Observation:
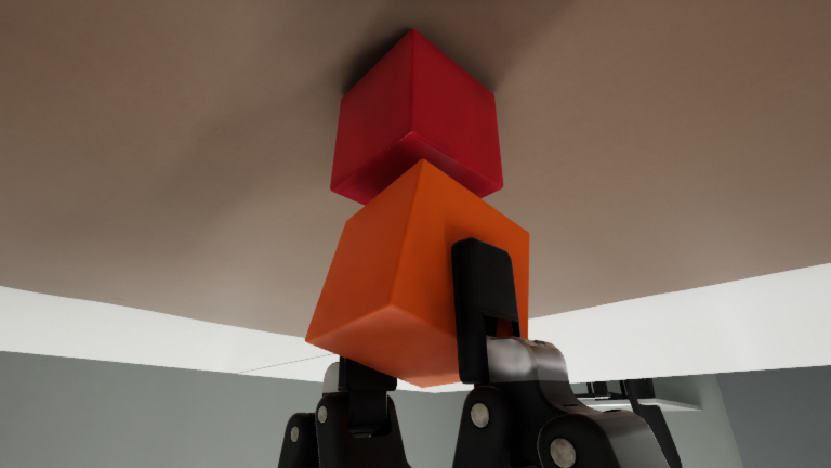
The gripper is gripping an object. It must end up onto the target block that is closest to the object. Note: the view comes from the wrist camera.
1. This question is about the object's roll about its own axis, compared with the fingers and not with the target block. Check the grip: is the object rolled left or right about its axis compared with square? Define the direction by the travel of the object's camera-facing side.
Left
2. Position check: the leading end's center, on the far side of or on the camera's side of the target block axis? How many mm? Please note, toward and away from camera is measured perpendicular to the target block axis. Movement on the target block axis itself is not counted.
1 mm to the far side
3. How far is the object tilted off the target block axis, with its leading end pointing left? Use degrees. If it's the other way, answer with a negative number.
-9
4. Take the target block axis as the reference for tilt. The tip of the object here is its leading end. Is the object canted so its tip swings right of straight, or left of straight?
Right
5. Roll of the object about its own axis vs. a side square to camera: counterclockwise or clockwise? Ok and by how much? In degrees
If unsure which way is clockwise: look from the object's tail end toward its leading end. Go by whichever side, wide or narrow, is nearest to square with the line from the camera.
33° clockwise
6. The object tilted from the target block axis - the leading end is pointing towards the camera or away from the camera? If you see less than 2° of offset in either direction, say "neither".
Away
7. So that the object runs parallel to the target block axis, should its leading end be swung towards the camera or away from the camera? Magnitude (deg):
9° towards
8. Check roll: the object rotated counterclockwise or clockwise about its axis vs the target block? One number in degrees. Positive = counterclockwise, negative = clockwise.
6
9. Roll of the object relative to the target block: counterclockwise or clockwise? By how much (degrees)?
6° counterclockwise
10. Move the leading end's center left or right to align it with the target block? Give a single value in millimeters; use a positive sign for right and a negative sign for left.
-7
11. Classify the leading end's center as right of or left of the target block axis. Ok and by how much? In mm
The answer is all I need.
7 mm right
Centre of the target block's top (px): (415, 190)
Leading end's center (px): (433, 226)
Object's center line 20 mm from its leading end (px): (424, 272)
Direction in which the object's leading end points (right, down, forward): [0.18, -0.80, 0.57]
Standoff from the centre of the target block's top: 15 mm
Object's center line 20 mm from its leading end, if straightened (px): (434, 277)
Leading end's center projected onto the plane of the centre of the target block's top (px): (433, 191)
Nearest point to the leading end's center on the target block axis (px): (415, 224)
